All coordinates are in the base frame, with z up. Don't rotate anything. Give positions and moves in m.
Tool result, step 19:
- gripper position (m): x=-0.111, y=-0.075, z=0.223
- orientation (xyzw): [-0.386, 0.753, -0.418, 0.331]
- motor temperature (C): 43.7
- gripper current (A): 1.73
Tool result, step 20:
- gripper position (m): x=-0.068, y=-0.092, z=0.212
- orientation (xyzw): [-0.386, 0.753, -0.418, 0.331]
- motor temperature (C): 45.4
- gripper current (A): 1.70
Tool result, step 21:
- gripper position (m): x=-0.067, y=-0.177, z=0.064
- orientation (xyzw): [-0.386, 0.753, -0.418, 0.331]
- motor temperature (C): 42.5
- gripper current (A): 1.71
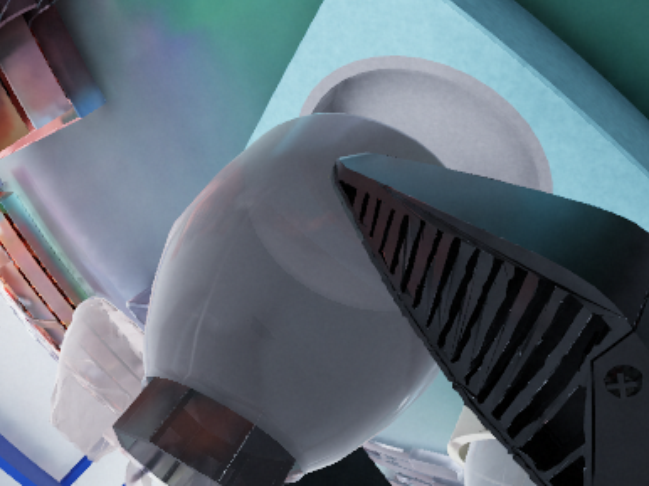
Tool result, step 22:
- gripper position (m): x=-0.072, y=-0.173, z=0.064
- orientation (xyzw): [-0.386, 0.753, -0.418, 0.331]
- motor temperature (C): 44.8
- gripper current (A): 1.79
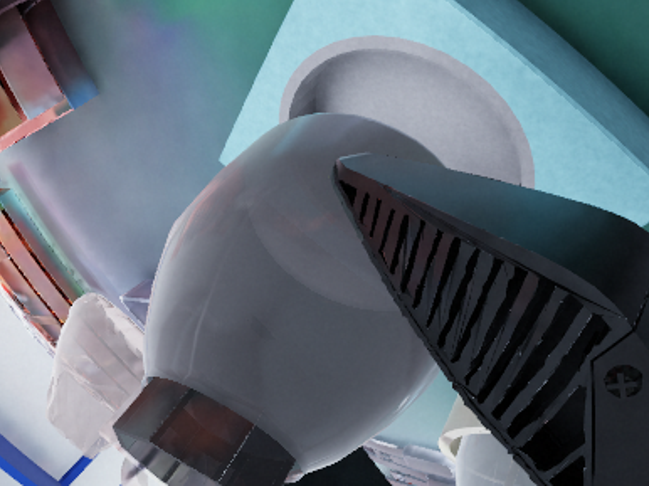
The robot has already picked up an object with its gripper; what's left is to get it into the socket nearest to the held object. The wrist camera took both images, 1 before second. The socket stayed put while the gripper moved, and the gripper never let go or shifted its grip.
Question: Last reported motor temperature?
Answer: 44.8 C

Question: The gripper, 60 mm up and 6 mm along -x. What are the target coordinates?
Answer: x=-0.078, y=-0.173, z=0.124

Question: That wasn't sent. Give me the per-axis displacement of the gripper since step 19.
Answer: x=0.039, y=-0.098, z=-0.159
